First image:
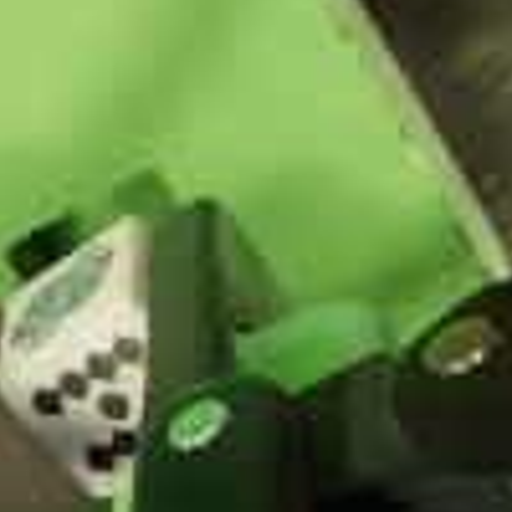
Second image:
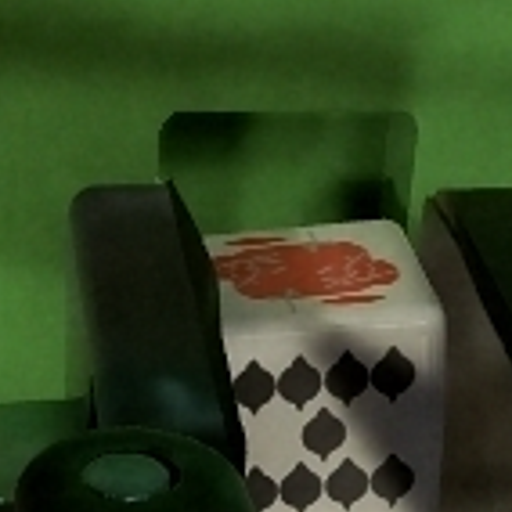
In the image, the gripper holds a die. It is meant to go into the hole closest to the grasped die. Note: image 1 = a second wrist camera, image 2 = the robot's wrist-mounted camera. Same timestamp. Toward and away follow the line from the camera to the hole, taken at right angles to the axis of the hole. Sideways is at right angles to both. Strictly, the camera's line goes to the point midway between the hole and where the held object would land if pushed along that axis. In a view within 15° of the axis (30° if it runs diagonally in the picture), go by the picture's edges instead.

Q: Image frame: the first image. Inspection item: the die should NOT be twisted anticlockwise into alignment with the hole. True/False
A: True
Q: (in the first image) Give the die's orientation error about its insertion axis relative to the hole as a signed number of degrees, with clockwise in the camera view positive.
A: -5°
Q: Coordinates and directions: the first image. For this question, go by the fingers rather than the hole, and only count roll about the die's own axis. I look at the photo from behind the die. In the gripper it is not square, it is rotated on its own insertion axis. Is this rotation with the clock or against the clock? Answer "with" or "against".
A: against
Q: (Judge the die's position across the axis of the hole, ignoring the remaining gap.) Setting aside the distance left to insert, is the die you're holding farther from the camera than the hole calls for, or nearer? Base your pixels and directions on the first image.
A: Nearer
